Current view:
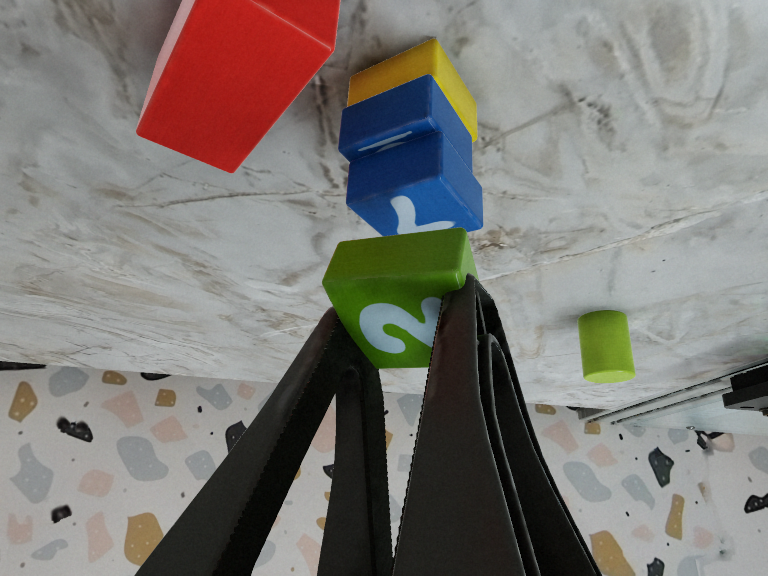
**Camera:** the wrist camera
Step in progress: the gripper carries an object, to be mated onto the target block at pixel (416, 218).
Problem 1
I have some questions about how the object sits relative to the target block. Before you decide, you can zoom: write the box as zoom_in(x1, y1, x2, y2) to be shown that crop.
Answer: zoom_in(240, 0, 610, 370)
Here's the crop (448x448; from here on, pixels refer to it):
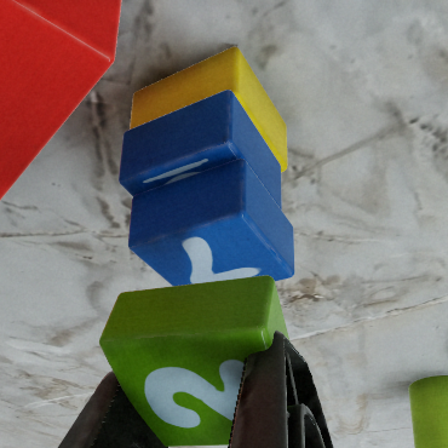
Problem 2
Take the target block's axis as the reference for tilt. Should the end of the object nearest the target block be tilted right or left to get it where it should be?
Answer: left
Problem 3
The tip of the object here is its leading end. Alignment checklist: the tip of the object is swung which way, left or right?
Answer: right
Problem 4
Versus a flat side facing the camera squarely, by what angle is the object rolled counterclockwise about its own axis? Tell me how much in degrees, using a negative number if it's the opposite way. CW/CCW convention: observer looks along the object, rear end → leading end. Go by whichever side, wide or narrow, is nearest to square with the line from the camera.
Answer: +25.2
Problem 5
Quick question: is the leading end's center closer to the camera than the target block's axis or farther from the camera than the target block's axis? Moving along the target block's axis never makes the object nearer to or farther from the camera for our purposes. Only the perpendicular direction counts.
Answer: Closer
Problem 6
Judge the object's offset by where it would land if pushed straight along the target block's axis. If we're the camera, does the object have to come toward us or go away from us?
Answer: away from us
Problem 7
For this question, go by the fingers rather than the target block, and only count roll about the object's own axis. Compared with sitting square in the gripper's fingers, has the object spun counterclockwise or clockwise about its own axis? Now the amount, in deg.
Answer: Clockwise, 10.6 deg
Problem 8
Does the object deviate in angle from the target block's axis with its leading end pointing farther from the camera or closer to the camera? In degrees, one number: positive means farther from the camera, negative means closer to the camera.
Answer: +21.6
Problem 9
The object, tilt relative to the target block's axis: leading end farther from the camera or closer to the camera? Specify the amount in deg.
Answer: Farther, 21.6 deg
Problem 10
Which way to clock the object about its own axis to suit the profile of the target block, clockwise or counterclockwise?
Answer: Counterclockwise
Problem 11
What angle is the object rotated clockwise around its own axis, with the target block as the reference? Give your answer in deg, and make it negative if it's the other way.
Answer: +11.4
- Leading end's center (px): x=213, y=341
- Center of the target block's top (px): x=213, y=264
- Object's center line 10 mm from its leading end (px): x=204, y=379
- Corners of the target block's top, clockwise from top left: x=124, y=249, x=242, y=212, x=297, y=278, x=191, y=304
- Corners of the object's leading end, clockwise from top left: x=117, y=289, x=274, y=270, x=303, y=389, x=166, y=396
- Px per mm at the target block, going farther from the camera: 2.4
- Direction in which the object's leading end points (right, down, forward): [0.21, -0.69, 0.69]
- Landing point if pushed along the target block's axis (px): x=216, y=231
